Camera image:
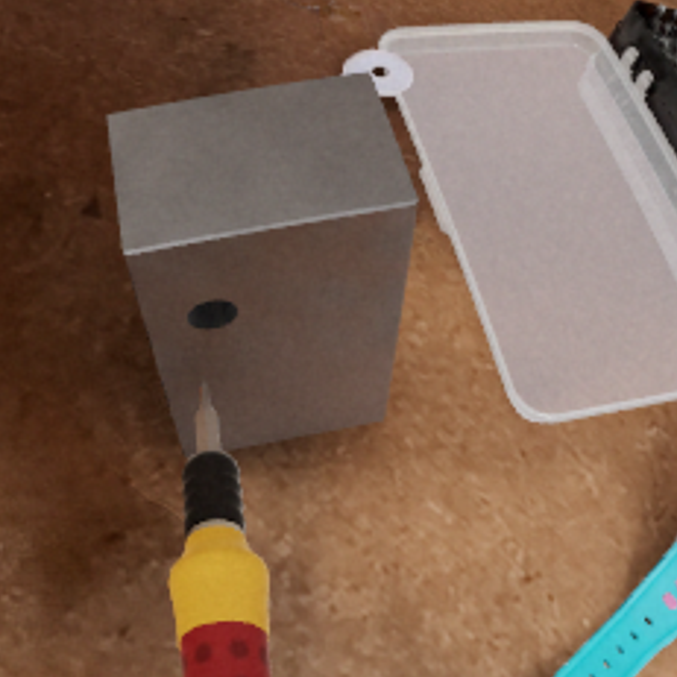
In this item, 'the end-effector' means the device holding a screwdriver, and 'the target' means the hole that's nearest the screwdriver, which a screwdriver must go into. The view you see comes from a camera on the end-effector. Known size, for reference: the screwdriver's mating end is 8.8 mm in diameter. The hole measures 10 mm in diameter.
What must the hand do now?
Swing the screwdriver's back end 4° to the right and 16° further from the camera, pivoting on its leading end. Move the screwdriver 3.9 mm to the right and 3.2 mm nearer to the camera. Then slide it straight in.
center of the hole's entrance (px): [212, 315]
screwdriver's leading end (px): [204, 382]
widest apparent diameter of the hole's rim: 52 px
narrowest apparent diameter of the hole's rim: 28 px
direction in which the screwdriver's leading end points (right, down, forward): [-0.10, -0.70, 0.70]
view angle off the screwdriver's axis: 45°
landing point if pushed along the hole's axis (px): [194, 327]
